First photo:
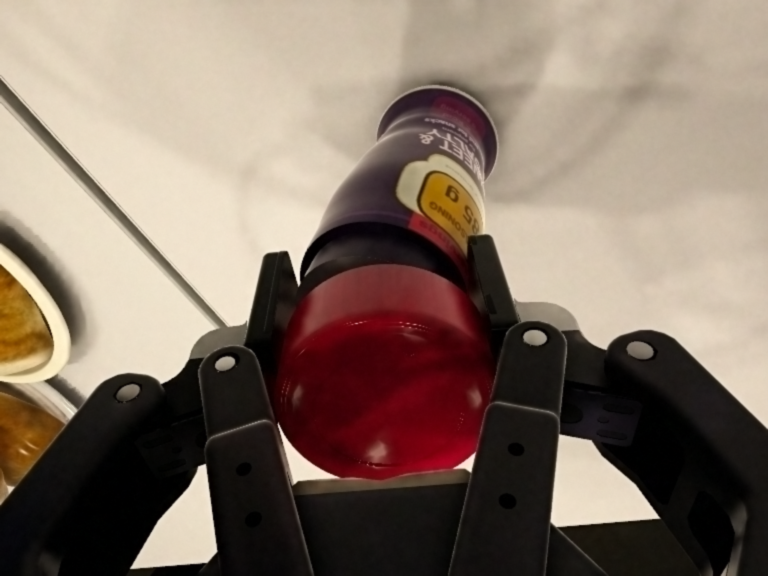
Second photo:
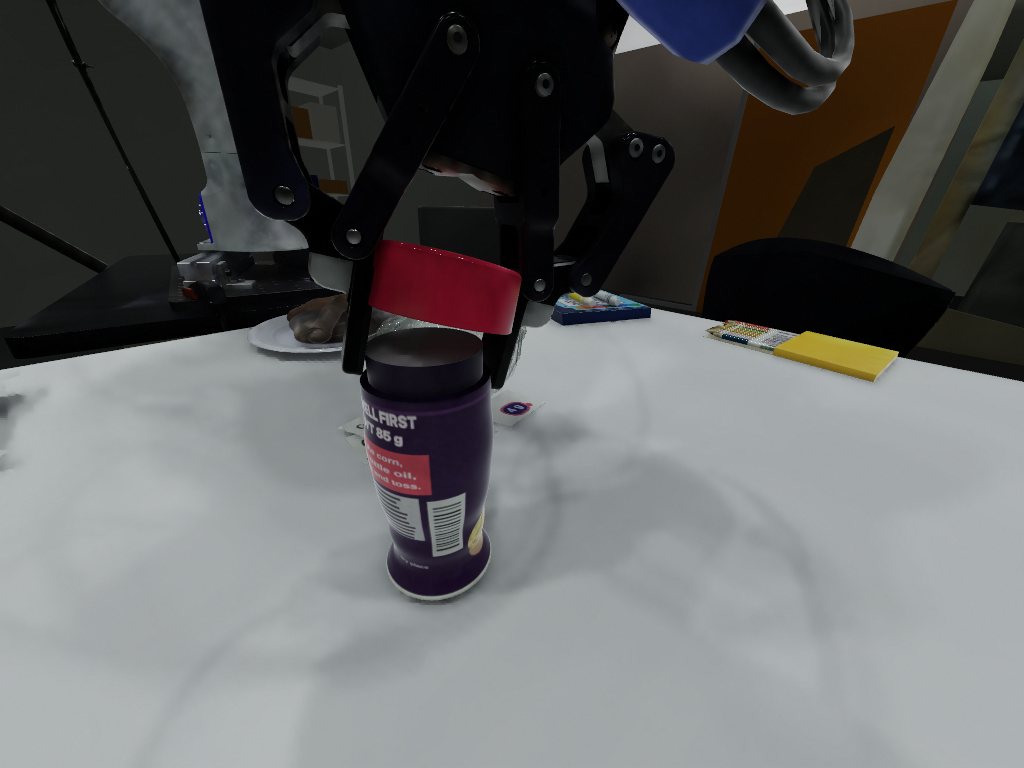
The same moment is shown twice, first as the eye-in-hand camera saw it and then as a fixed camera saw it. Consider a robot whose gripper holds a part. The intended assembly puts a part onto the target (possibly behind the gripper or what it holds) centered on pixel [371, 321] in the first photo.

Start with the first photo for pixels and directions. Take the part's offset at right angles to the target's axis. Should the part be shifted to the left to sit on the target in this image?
Yes

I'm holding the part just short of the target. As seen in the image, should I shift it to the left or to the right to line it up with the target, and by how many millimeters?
To the left, 6 mm

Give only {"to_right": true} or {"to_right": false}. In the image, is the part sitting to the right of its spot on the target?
{"to_right": true}

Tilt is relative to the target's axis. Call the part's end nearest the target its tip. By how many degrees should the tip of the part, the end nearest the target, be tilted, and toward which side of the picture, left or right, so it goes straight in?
11° to the right

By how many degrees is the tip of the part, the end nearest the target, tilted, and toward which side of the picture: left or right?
11° to the left

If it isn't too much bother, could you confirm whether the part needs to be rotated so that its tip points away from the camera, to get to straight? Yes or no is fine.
No

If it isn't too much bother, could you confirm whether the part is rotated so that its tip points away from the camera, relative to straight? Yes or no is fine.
Yes
